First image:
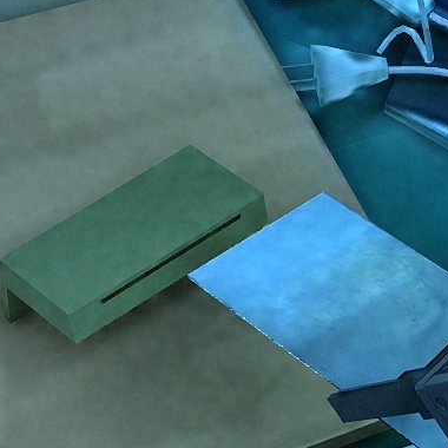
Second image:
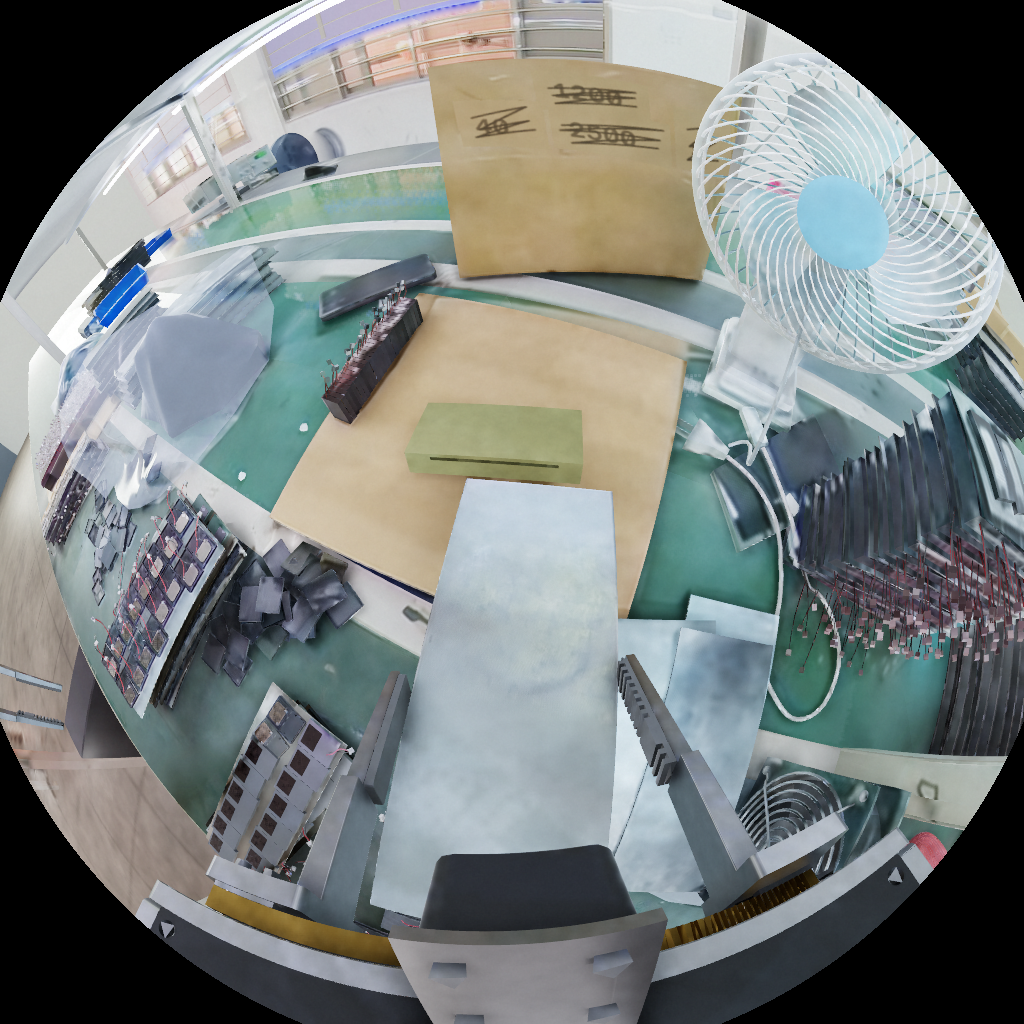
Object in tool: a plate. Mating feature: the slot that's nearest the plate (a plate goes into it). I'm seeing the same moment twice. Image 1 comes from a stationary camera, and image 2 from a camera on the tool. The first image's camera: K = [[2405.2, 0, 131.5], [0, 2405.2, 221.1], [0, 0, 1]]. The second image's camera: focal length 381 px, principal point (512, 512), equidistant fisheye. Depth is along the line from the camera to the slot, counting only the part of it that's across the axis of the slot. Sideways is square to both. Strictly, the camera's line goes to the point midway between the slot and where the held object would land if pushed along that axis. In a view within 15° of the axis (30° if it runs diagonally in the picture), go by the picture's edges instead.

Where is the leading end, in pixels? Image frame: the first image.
(256, 233)
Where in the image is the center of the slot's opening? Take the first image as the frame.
(171, 258)
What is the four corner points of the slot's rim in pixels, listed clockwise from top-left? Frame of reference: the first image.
(100, 300), (240, 213), (241, 217), (101, 304)
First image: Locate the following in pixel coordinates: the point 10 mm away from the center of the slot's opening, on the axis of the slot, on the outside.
(185, 268)
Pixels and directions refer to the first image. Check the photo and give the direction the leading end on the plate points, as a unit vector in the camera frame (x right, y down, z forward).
[-0.58, -0.42, 0.70]
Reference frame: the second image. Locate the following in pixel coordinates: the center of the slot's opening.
(492, 462)
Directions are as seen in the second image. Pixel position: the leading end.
(539, 485)
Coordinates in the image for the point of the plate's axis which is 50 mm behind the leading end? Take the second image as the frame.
(530, 564)
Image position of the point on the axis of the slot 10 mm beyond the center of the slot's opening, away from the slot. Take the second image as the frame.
(490, 473)
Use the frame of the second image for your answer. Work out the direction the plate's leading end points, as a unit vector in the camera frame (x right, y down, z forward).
[0.12, -0.76, 0.64]
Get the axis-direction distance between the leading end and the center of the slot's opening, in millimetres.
27.3 mm
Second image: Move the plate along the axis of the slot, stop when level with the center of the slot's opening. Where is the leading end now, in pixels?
(542, 451)
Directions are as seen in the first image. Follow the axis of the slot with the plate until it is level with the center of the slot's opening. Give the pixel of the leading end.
(219, 207)
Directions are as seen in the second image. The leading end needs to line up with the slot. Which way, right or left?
Left
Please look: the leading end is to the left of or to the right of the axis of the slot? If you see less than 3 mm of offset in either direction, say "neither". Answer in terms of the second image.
Right
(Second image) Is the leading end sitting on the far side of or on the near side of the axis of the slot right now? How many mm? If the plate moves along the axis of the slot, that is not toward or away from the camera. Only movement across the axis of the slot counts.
Near side, 14.7 mm
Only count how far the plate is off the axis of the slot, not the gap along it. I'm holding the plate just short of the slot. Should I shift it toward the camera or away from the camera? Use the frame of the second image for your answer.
I should shift it away from the camera.
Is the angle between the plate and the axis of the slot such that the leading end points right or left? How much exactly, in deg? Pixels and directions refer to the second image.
0°
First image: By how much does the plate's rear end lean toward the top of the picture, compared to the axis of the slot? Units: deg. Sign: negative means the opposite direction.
0
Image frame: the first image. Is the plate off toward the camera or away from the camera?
away from the camera
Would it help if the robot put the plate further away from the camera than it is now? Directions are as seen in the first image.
No
